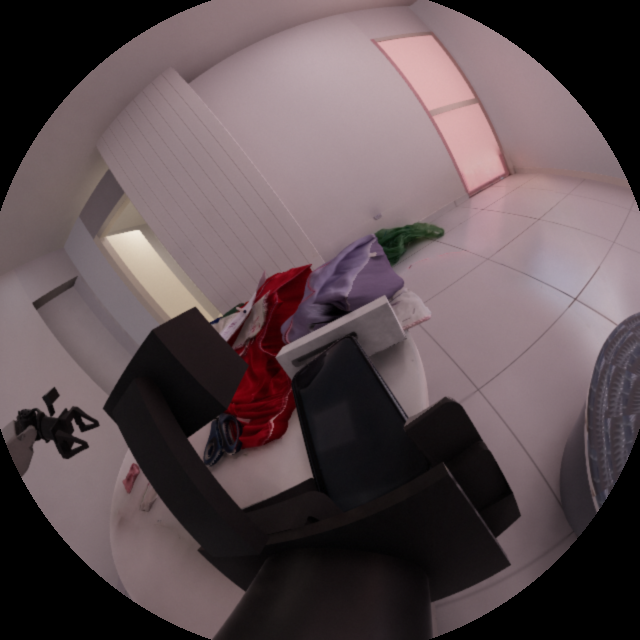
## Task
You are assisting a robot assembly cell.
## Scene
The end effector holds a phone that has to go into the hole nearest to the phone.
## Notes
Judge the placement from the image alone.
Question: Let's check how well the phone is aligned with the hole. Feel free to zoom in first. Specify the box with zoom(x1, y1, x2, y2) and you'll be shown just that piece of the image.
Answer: zoom(140, 250, 440, 550)
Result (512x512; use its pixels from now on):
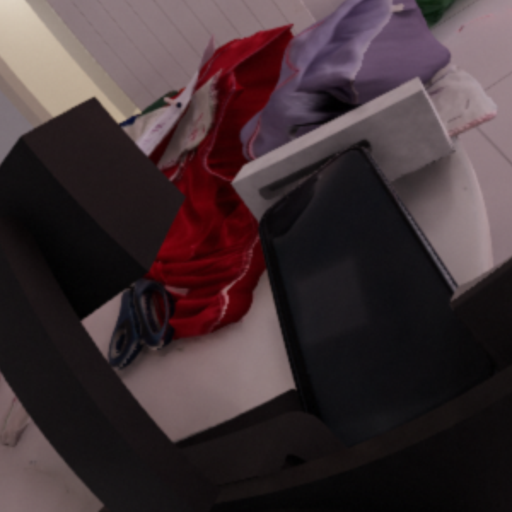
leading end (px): [308, 182]
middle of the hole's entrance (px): [312, 172]
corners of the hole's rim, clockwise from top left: [256, 189], [366, 138], [374, 152], [265, 201]
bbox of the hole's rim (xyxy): [256, 138, 374, 201]
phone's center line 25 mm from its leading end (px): [318, 208]
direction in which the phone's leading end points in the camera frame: [-0.24, -0.47, 0.85]
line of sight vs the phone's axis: 40°
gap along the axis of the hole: 13.2 mm
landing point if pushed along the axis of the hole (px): [311, 172]
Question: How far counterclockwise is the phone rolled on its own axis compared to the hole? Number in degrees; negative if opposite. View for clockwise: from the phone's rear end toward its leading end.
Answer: 6
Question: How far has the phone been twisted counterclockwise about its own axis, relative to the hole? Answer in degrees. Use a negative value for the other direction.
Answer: 6
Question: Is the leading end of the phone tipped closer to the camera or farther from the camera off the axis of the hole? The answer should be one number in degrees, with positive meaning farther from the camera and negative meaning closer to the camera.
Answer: -1
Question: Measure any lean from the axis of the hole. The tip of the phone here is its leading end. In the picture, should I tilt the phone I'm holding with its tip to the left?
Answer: No
